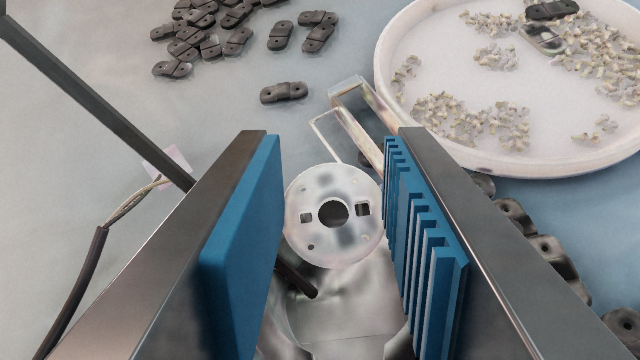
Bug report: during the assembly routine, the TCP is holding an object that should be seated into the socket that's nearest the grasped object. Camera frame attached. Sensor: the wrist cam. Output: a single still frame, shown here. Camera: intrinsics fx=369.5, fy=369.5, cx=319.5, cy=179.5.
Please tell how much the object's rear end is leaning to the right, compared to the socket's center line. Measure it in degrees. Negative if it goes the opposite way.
2
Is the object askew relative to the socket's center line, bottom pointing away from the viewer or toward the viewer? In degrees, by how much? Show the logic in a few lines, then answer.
Bottom at (333, 215)
10 mm back along its center line: (332, 205)
If it were straight, that would be at (328, 194)
The difference has a component of 11.1 px toward the viewer
At about 3.87 px/mm, that's 11.1 / 3.87 = 2.9 mm
Its rear end leans asin(2.9 / 10) = 17° that way, so its bottom points away from the viewer
Final answer: Away, 17°
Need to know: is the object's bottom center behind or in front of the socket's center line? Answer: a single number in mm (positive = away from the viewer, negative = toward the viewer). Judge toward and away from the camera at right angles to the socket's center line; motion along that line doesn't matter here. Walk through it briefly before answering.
Bottom at (333, 215), socket at (338, 272)
Gap along the axis ≈ 6.2 mm
Pushed straight in, it lands at (336, 226)
Its miss has a component of 44.8 px away from the viewer
Scale that way ≈ 3.72 px/mm
Offset = 44.8 / 3.72 = 12.0 mm
Final answer: 12.0
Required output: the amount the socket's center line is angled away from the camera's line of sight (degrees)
20°
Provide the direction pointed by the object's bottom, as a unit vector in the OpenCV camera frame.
[0.04, 0.30, 0.95]
